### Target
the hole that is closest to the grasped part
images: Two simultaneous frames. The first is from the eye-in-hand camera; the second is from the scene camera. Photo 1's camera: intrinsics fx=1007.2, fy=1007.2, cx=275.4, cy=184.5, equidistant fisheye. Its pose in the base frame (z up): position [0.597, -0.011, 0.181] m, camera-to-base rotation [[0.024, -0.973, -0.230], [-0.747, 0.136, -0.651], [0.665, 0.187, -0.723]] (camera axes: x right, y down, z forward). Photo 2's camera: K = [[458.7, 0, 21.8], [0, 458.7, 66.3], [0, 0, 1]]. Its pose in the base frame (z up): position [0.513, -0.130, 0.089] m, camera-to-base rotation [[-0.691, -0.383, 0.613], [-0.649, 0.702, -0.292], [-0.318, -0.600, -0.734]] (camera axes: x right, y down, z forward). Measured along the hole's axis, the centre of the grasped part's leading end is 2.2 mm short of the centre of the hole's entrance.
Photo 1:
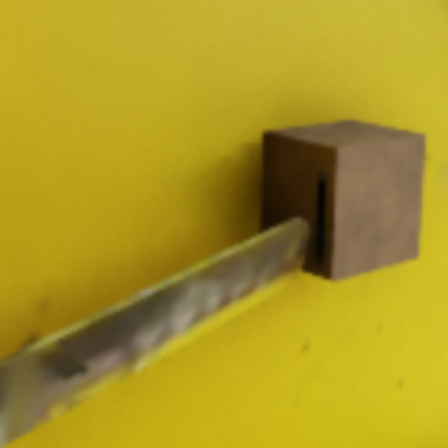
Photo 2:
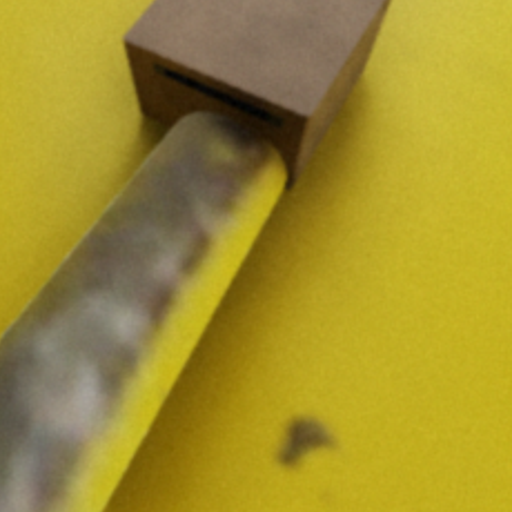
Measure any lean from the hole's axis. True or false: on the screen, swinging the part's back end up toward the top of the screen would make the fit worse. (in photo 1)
False
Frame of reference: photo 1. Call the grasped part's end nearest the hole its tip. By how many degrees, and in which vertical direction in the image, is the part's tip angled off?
8° up
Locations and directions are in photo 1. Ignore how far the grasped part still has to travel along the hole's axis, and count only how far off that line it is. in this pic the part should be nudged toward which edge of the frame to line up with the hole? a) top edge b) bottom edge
a
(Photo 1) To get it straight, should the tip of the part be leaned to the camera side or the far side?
Lean it 13° to the camera side.
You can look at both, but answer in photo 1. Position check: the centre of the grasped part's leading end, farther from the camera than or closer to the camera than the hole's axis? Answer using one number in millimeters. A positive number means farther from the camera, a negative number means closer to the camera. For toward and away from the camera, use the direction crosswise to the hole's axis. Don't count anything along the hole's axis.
5.1
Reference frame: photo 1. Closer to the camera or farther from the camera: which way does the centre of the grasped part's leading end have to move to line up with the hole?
Closer
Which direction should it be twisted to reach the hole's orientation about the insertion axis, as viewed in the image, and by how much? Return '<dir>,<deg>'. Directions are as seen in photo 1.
counterclockwise,11
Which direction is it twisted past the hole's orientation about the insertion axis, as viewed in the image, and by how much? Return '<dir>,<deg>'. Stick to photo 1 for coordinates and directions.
clockwise,11
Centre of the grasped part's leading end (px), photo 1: x=304, y=244
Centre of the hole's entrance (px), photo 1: x=320, y=218
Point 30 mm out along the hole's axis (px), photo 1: x=219, y=241
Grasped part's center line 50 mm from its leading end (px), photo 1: x=169, y=314
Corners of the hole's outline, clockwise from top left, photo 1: x=318, y=179, x=325, y=181, x=323, y=257, x=315, y=254
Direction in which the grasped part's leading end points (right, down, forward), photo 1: [0.55, -0.23, 0.80]
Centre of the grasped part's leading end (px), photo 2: x=244, y=129
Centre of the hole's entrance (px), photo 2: x=212, y=92
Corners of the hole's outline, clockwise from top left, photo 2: x=163, y=67, x=268, y=113, x=267, y=121, x=164, y=75
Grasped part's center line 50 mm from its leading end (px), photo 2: x=39, y=419
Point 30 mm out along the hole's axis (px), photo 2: x=104, y=239
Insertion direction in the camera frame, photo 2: [0.65, -0.70, 0.29]
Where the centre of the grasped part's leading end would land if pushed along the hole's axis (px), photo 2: x=251, y=119
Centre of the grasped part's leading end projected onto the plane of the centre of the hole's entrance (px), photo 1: x=311, y=243
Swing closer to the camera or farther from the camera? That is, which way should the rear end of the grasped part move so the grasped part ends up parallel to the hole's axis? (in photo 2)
Farther
